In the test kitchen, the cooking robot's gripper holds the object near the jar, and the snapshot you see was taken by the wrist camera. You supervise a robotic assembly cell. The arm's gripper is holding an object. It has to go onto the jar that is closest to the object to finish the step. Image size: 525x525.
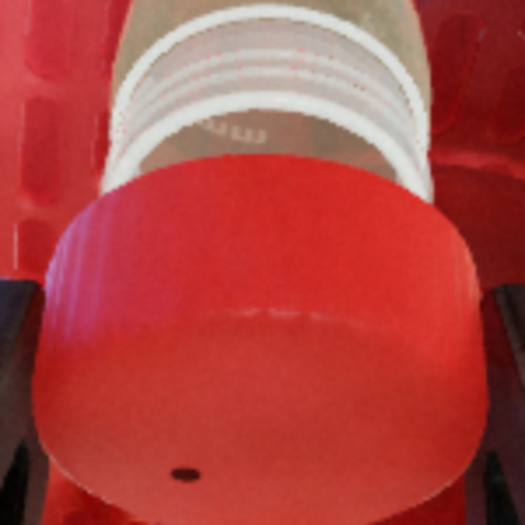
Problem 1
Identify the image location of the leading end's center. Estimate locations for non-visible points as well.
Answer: (262, 304)
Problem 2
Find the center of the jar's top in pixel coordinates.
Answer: (265, 233)
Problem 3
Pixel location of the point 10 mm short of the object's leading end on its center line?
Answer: (260, 386)
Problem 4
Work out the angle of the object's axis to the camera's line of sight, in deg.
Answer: 52.2
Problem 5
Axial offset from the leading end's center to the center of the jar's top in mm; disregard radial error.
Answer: 8.4 mm
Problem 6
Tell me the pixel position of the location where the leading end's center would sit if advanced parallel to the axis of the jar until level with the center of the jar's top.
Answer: (264, 250)
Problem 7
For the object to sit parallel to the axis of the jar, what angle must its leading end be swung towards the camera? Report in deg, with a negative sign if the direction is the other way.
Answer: -8.6
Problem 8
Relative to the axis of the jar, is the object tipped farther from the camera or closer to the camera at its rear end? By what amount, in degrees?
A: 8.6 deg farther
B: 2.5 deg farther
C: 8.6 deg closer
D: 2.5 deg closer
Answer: A
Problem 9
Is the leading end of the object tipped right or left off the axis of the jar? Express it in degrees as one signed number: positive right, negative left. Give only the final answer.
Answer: -0.7
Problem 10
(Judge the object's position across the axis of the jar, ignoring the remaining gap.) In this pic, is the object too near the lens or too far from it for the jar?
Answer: Too far
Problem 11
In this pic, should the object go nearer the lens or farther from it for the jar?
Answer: Nearer
